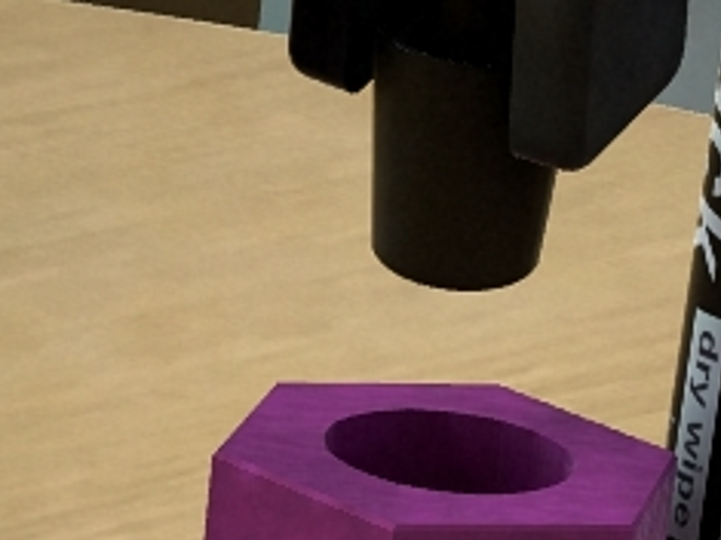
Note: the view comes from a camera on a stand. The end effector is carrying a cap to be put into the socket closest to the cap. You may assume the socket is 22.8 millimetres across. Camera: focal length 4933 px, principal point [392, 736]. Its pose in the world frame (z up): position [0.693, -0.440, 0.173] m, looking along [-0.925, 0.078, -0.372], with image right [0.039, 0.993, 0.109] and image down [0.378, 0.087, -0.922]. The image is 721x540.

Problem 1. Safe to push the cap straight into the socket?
No. Swing the cap's tail end 12 degrees to the far side, pivoting on its bottom. Then push it straight in.
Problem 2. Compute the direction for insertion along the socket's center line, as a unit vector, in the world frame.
[0.00, 0.00, -1.00]
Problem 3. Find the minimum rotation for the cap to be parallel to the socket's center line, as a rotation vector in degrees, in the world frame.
[-2, -12, 0]
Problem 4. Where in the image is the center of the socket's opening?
[449, 451]
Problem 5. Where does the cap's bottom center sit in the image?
[454, 251]
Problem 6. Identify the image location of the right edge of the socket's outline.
[575, 466]
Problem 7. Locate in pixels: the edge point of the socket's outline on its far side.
[453, 411]
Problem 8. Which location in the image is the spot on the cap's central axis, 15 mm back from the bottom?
[471, 100]
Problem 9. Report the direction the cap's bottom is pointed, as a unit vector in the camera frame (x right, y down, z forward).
[-0.09, 0.83, 0.56]
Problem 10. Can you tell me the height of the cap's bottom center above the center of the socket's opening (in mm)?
18.7
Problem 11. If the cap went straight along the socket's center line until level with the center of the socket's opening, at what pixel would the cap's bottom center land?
[431, 449]
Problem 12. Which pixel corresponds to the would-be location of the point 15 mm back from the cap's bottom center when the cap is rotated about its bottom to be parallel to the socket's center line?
[474, 88]
